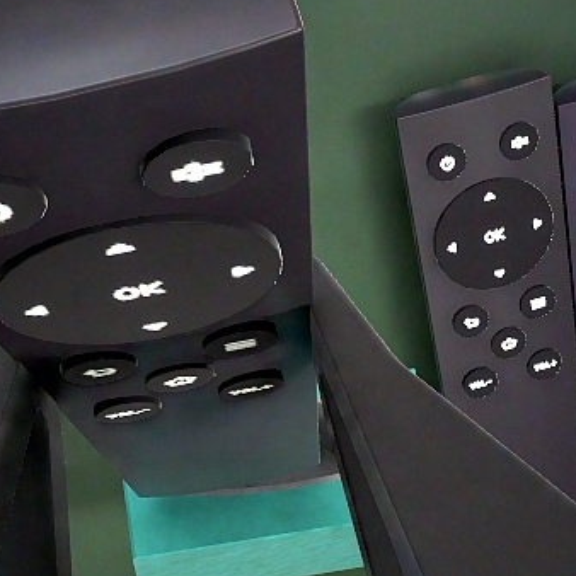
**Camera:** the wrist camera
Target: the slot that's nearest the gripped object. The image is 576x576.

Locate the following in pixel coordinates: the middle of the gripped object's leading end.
(224, 454)
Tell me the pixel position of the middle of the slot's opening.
(278, 445)
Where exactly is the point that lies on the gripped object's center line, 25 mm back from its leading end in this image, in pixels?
(213, 428)
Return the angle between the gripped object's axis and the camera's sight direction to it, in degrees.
14
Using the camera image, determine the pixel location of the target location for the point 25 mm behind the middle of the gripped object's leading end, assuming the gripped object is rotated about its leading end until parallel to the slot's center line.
(226, 412)
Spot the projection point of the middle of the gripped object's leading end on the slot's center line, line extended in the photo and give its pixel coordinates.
(281, 426)
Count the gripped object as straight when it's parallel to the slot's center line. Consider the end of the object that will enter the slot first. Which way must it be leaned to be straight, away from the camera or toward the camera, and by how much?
Toward the camera, 8°
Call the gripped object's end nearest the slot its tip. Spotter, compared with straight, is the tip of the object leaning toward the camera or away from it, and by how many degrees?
Away from the camera, 8°
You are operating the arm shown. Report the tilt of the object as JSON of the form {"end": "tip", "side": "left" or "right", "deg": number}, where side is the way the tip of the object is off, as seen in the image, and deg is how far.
{"end": "tip", "side": "right", "deg": 5}
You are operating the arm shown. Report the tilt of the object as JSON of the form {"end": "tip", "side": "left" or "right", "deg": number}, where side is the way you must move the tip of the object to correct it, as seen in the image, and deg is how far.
{"end": "tip", "side": "left", "deg": 5}
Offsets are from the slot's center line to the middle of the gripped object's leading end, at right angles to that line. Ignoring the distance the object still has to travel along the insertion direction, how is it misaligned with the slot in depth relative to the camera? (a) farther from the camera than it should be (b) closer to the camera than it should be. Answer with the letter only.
b
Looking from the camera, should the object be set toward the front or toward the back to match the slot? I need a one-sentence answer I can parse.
It should be set toward the back.
